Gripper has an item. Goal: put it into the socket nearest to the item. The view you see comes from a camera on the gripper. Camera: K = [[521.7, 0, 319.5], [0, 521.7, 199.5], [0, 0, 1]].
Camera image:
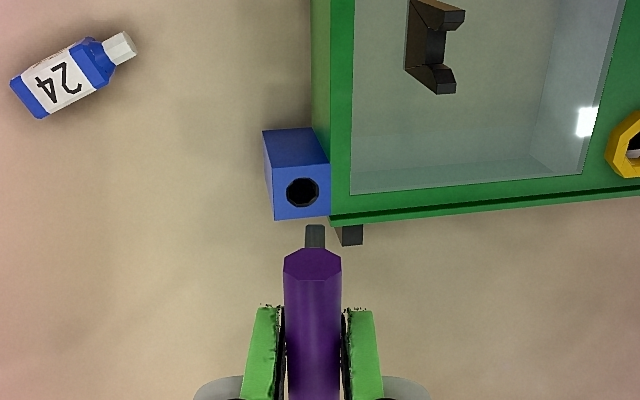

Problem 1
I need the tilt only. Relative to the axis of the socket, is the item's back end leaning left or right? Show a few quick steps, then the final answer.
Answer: Leading end at (315, 230)
50 mm back along its center line: (314, 308)
If it were straight, that would be at (342, 308)
The difference has a component of 26.1 px left
At about 3.04 px/mm, that's 26.1 / 3.04 = 8.6 mm
Its back end leans asin(8.6 / 50) = 10° that way, so its leading end points right
Answer: Left

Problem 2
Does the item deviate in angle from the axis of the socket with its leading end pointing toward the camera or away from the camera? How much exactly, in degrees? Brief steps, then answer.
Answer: Leading end at (315, 230)
50 mm back along its center line: (314, 308)
If it were straight, that would be at (342, 308)
The difference has a component of 7.7 px toward the camera
At about 2.32 px/mm, that's 7.7 / 2.32 = 3.3 mm
Its back end leans asin(3.3 / 50) = 4° that way, so its leading end points away from the camera
Answer: 4° away

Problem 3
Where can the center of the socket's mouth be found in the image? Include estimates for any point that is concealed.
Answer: (302, 192)

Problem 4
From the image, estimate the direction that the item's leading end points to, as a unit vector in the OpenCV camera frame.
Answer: [0.00, -0.46, 0.89]

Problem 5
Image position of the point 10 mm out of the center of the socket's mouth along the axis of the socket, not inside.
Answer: (306, 202)

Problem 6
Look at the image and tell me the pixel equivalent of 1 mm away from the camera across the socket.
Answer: 1.9

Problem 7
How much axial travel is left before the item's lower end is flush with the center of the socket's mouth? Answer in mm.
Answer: 34.4 mm

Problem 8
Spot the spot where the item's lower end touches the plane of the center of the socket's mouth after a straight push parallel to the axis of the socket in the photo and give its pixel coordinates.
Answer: (302, 192)

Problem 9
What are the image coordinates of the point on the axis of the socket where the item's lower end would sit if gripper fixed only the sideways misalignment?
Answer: (315, 230)
